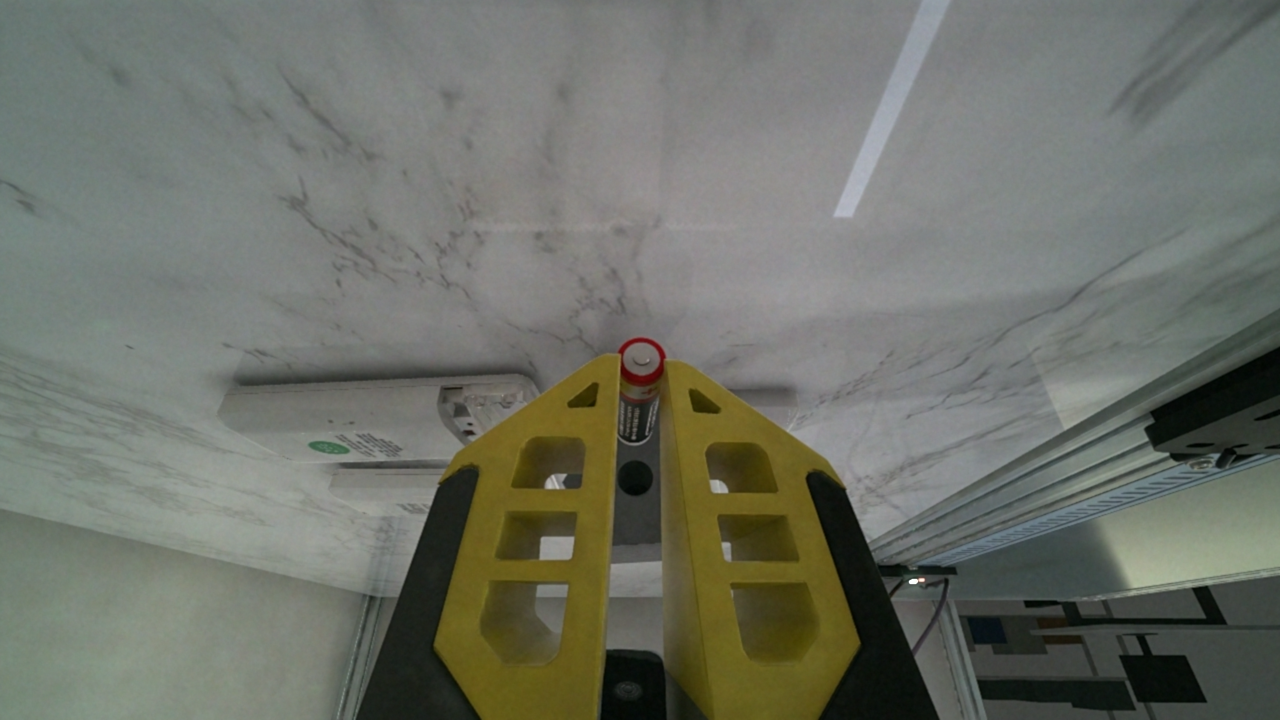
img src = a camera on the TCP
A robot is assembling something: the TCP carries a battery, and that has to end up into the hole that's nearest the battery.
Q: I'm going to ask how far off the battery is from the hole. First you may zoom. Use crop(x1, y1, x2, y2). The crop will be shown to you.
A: crop(530, 330, 760, 560)
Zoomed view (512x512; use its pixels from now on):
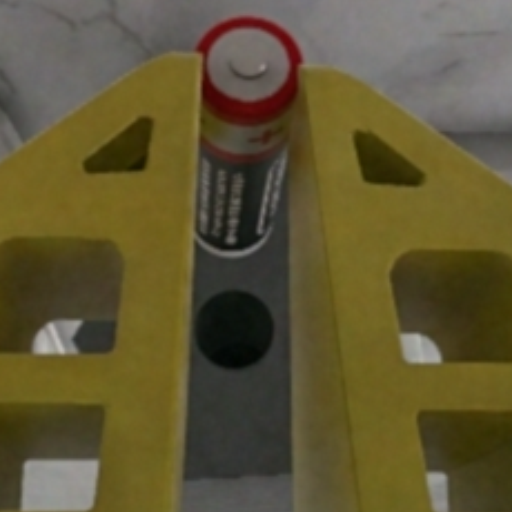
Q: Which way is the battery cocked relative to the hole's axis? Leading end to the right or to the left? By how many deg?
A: left, 3 degrees
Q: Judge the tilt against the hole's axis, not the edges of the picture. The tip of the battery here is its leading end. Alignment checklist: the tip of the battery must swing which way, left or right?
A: right
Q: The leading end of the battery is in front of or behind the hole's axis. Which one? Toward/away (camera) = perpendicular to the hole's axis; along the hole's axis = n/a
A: behind
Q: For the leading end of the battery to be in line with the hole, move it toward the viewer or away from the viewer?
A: toward
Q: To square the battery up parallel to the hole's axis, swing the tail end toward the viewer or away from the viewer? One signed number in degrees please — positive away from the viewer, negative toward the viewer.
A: 5
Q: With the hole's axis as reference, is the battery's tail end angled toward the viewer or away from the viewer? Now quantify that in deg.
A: toward, 5 degrees
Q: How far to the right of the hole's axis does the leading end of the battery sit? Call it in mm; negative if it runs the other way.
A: 1
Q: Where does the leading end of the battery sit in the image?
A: (230, 219)
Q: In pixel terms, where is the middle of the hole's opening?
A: (234, 328)
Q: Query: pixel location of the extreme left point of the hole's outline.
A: (193, 332)
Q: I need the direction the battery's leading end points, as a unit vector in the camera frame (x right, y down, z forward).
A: [-0.05, 0.44, 0.90]
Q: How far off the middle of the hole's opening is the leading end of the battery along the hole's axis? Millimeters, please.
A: 34 mm
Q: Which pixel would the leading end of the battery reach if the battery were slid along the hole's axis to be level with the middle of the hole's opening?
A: (236, 309)
